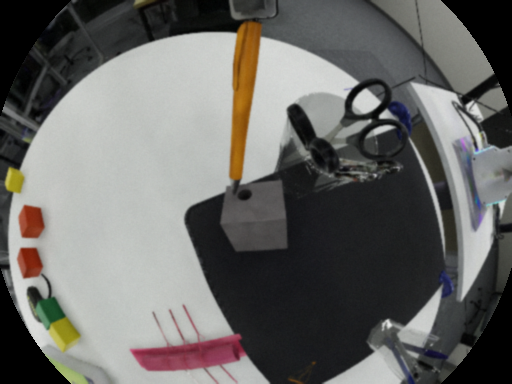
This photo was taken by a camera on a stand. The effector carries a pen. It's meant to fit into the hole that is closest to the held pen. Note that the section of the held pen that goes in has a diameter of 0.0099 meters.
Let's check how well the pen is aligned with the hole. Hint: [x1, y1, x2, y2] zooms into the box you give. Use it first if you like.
[180, 140, 280, 240]
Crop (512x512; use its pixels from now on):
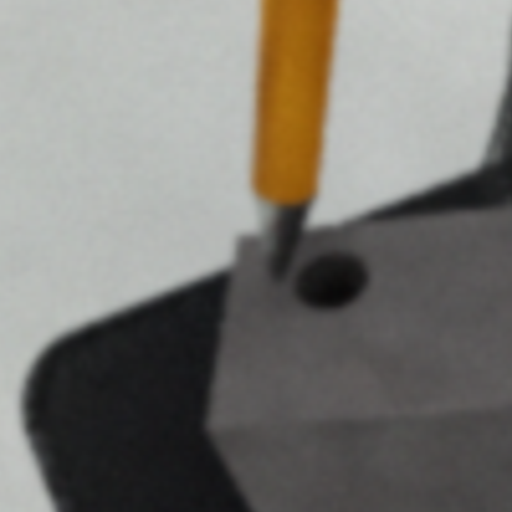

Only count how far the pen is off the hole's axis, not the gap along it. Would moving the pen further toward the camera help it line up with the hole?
Yes

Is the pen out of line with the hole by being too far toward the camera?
No

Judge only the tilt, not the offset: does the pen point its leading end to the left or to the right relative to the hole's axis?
left
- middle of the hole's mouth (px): (331, 280)
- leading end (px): (277, 276)
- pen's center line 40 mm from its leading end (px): (294, 51)
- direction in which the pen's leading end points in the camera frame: [-0.13, 0.74, 0.66]
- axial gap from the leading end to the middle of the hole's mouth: 0.4 mm
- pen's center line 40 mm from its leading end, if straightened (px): (206, 67)
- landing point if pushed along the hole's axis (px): (278, 277)
